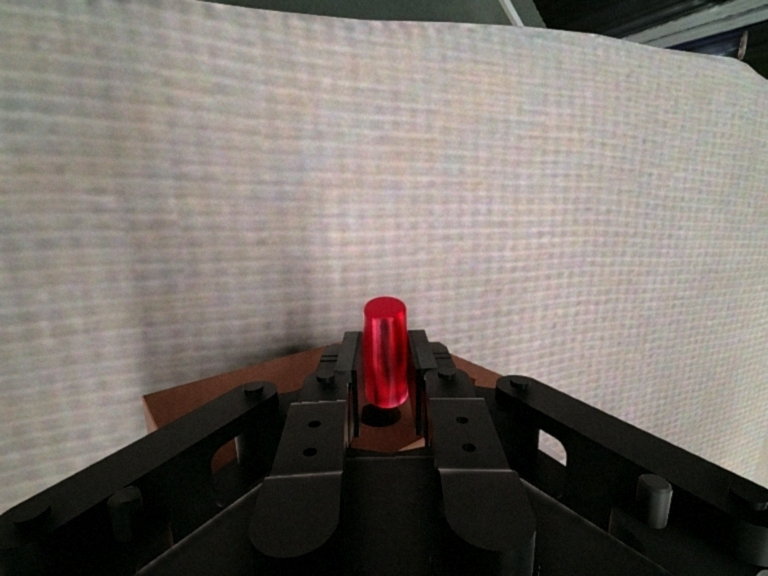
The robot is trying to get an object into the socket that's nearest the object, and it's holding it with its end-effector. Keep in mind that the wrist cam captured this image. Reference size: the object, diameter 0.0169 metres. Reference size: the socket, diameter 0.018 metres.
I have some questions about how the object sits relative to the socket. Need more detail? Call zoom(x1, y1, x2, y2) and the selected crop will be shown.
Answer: zoom(230, 280, 440, 490)
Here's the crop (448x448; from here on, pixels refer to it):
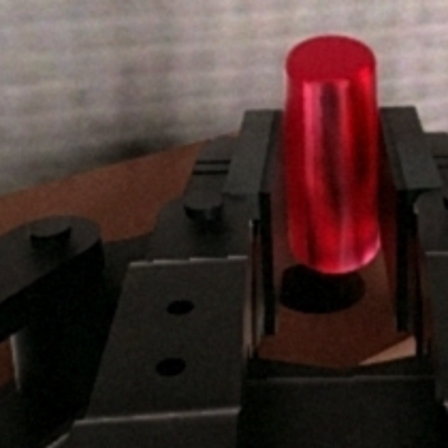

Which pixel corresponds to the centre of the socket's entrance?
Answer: [318, 286]

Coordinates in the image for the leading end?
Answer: [334, 239]

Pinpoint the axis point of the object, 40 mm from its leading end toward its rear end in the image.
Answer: [330, 62]

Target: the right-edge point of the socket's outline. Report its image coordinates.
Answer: [366, 286]

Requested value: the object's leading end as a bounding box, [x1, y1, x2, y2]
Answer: [289, 208, 379, 273]

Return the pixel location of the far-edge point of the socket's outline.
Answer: [318, 261]

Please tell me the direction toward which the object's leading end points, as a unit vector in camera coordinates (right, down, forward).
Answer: [0.02, 0.86, 0.51]

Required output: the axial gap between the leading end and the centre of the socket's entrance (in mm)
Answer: 9 mm

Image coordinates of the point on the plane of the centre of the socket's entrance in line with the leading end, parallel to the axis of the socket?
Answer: [334, 280]

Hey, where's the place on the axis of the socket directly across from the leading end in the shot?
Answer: [318, 245]

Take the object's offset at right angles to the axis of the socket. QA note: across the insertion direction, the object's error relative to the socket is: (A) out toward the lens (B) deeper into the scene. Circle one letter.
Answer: B

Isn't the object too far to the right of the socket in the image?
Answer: Yes

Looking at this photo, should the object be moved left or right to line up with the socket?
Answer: It should be moved left.

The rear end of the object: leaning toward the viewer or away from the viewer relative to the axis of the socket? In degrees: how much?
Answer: toward, 16°

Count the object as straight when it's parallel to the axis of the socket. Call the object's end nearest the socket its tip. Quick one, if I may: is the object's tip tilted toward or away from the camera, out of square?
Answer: Away
